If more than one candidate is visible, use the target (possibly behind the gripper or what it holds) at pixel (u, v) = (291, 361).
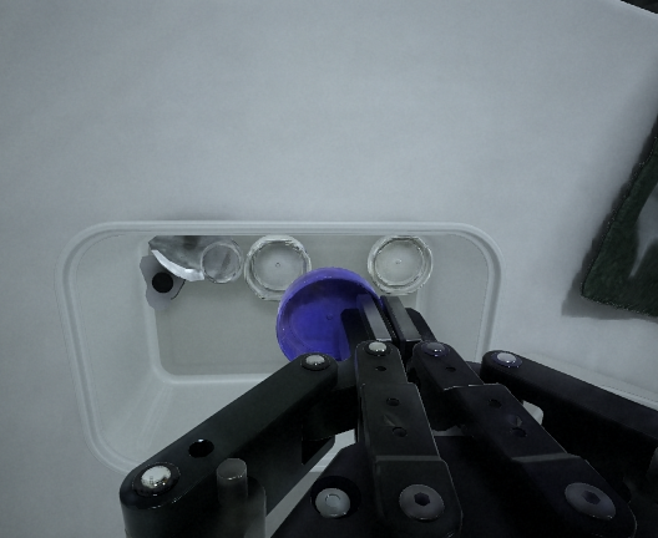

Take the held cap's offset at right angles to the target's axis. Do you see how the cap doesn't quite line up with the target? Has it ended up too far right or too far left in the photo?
It's ended up too far right.

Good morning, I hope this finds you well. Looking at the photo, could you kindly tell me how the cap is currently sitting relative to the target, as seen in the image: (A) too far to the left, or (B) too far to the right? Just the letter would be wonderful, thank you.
B

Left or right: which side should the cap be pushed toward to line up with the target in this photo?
left

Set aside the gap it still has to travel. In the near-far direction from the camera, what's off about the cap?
It's too near the camera.

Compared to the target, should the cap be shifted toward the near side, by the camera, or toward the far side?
Toward the far side, 21.2 mm.

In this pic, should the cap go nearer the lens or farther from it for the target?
Farther
